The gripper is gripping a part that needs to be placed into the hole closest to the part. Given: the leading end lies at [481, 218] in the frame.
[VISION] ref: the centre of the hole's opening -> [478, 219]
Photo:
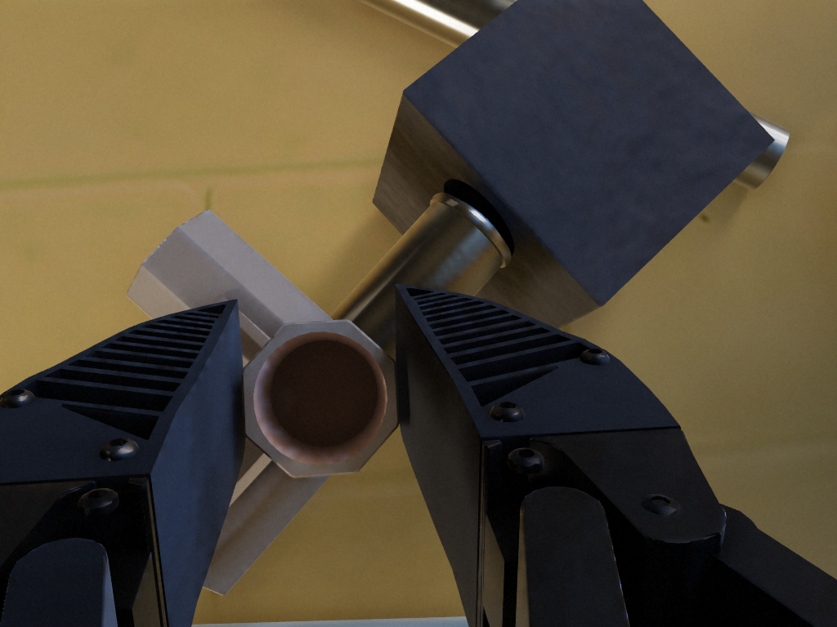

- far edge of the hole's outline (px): [465, 230]
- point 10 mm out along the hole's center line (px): [448, 245]
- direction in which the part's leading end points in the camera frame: [0.66, -0.74, 0.12]
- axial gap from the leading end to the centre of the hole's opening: 2.7 mm
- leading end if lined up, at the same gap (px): [470, 226]
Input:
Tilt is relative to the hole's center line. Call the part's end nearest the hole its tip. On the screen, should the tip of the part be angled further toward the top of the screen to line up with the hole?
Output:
No
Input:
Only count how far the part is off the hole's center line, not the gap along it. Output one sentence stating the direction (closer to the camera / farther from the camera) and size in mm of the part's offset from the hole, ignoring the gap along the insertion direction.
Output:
The part is 8.5 mm closer to the camera.
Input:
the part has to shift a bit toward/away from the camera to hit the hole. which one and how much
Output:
away, 8.5 mm
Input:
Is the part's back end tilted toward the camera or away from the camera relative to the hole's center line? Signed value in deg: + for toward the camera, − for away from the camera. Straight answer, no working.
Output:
-6
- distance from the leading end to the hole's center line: 8.5 mm
